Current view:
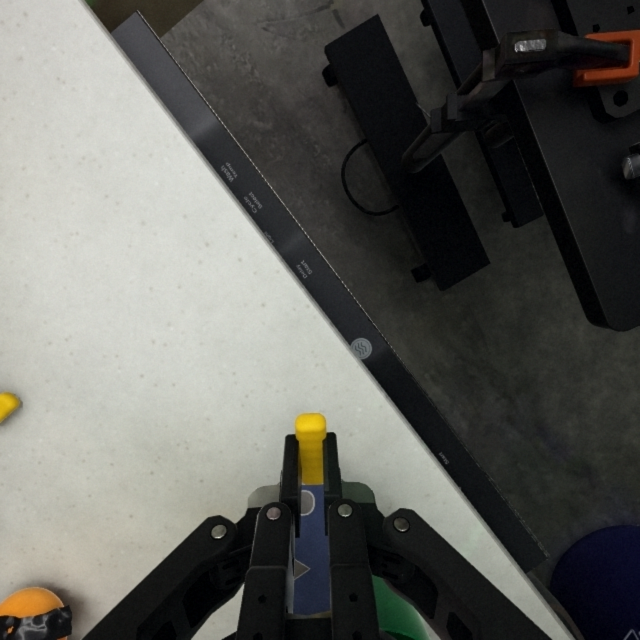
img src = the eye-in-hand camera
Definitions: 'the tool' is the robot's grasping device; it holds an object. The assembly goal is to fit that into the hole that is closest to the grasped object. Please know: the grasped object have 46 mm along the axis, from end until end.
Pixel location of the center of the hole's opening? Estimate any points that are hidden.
[297, 502]
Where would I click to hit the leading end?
[313, 478]
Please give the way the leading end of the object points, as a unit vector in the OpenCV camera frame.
[0.02, 0.81, 0.58]
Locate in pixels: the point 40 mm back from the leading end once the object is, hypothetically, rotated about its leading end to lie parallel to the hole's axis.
[311, 429]
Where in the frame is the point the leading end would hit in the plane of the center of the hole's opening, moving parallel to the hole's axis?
[315, 512]
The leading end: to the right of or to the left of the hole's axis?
Right
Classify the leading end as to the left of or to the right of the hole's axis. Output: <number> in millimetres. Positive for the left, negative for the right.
-9.1
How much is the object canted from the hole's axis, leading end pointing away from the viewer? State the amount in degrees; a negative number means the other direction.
-2
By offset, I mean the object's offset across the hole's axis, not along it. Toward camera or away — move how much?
6.6 mm away from the camera.
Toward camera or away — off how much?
6.6 mm toward the camera.
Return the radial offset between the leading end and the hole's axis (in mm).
11.3 mm
